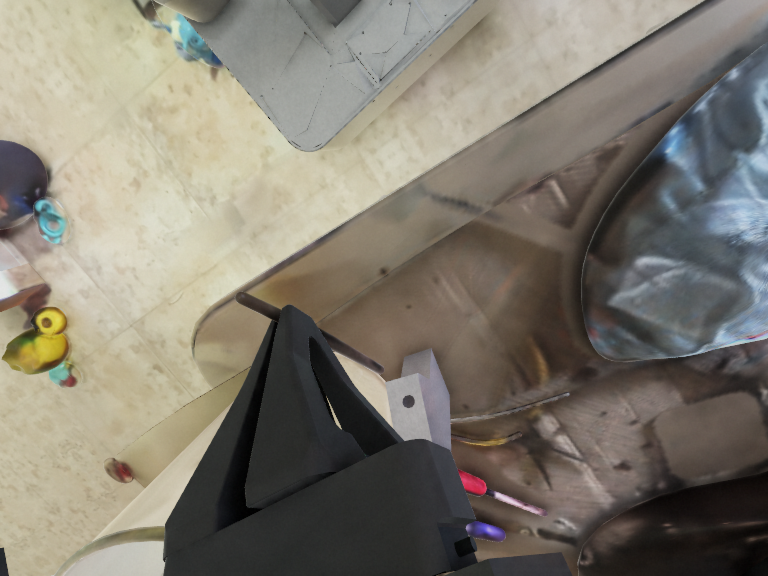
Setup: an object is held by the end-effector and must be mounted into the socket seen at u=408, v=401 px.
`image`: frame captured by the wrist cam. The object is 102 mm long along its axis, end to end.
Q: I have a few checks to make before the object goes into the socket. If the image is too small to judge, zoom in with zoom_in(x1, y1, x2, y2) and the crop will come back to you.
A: zoom_in(330, 330, 430, 430)
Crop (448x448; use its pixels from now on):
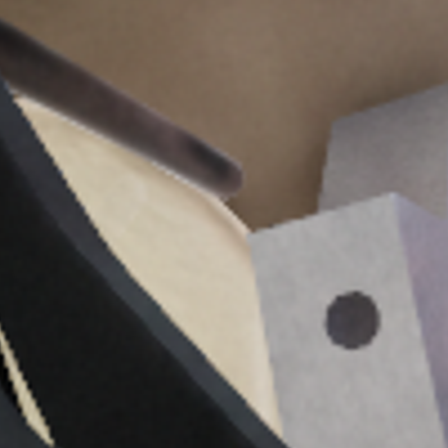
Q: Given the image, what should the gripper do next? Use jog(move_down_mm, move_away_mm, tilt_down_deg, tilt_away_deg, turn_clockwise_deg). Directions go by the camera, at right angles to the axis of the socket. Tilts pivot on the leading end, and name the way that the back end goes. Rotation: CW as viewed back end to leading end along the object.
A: jog(9.4, -13.7, 2, -6, 0)
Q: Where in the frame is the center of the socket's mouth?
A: (352, 320)
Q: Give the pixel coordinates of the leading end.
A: (233, 183)
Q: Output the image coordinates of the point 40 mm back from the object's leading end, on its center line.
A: (44, 84)
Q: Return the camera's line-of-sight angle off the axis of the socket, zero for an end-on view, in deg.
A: 22°
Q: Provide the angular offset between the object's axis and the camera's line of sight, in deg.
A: 32°
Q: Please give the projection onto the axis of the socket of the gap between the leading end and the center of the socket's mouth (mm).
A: 16.1 mm
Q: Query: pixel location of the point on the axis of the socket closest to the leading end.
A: (302, 302)
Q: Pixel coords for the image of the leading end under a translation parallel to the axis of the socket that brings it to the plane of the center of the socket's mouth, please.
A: (285, 207)
